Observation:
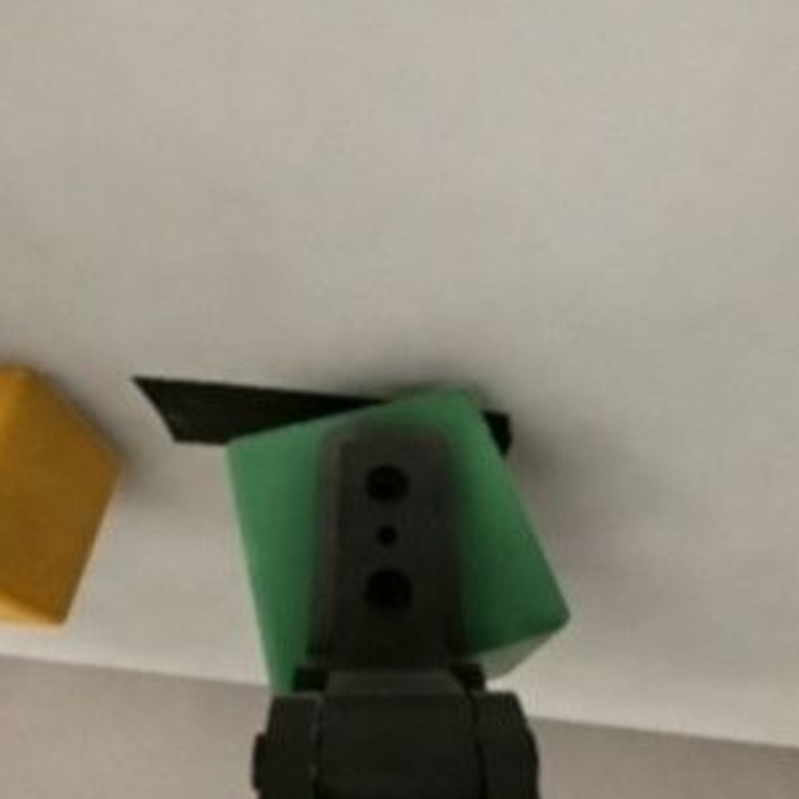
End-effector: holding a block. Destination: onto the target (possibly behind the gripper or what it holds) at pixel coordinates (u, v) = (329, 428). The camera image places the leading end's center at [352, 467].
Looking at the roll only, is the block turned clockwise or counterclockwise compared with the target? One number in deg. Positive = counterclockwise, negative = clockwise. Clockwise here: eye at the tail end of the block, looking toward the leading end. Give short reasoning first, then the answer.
Across its leading end, its midline runs from [245, 494] to [453, 442]
Matched to the target, that would run from [245, 496] to [453, 441]
So it's rolled about 1° clockwise
Final answer: -1

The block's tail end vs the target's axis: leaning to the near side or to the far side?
Near side

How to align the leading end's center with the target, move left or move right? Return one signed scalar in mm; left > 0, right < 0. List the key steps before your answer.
Leading end at [352, 467], target at [329, 428]
Gap along the axis ≈ 12.6 mm
Pushed straight on, it lands at [360, 419]
Its miss has a component of 29.2 px right
Scale that way ≈ 4.3 px/mm
Offset = 29.2 / 4.3 = 6.8 mm
Final answer: +6.8

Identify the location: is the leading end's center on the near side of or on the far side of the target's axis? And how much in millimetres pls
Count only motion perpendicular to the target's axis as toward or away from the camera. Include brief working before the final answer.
Leading end at [352, 467], target at [329, 428]
Gap along the axis ≈ 12.6 mm
Pushed straight on, it lands at [360, 419]
Its miss has a component of 14.8 px to the near side
Scale that way ≈ 2.17 px/mm
Offset = 14.8 / 2.17 = 6.8 mm
Final answer: Near side, 6.8 mm

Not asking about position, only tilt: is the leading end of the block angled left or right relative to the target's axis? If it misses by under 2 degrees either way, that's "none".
Left

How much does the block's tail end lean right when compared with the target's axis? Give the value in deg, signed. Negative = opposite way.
+23
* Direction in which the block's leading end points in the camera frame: [-0.29, -0.83, 0.47]
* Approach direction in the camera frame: [0.11, -0.87, 0.48]
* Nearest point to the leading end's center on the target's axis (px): [320, 476]
